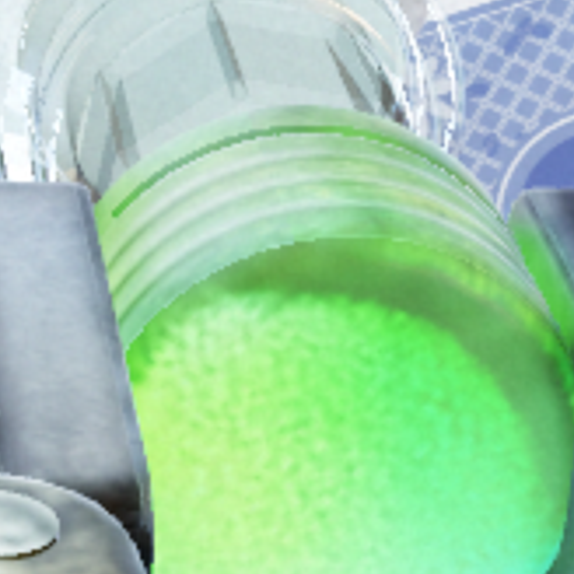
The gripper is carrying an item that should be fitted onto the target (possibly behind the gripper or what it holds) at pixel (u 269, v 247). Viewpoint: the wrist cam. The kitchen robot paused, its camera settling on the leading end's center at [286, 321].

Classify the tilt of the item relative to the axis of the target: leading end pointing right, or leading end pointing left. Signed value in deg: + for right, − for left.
-1

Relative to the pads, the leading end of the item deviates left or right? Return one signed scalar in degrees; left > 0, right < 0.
0

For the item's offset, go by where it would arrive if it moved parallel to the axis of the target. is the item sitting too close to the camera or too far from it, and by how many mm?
too far from the camera, 2.0 mm

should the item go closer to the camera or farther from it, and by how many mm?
closer to the camera, 2.0 mm
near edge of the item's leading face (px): [220, 113]
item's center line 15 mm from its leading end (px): [330, 449]
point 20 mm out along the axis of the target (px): [320, 404]
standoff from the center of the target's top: 5.5 mm
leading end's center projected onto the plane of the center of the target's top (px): [273, 280]
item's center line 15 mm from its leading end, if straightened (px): [326, 446]
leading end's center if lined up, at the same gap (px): [282, 287]
